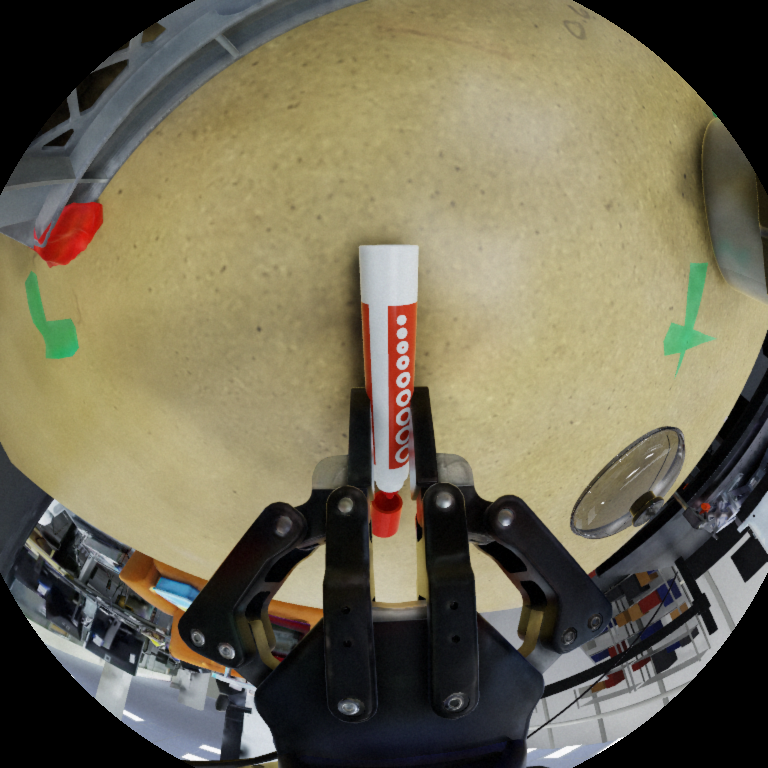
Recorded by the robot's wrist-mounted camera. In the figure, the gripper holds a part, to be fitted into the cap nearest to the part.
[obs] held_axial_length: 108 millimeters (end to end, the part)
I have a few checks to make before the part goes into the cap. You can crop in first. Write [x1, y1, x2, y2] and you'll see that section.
[330, 430, 460, 560]
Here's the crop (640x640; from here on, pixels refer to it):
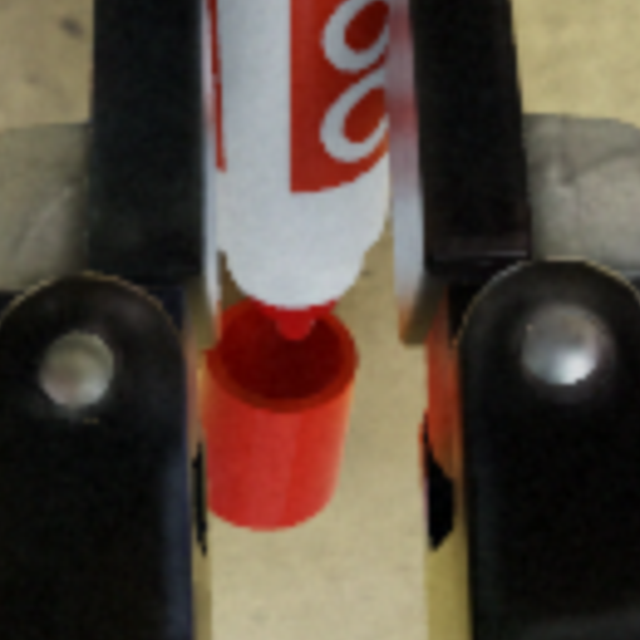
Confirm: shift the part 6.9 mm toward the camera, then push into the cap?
No. That move goes the wrong way. Tilt the part's back end 6° right, pivoting on its leading end. Move the part 6.9 mm away from the camera. Then slide it straight in.
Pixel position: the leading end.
[294, 327]
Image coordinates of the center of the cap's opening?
[281, 351]
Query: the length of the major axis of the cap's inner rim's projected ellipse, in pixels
125
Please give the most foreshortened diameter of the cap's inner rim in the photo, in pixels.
95
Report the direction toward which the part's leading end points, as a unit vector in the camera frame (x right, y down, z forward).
[0.01, 0.89, 0.47]
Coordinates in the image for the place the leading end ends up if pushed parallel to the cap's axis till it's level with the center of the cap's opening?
[281, 403]
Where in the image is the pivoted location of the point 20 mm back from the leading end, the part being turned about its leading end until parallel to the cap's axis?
[317, 185]
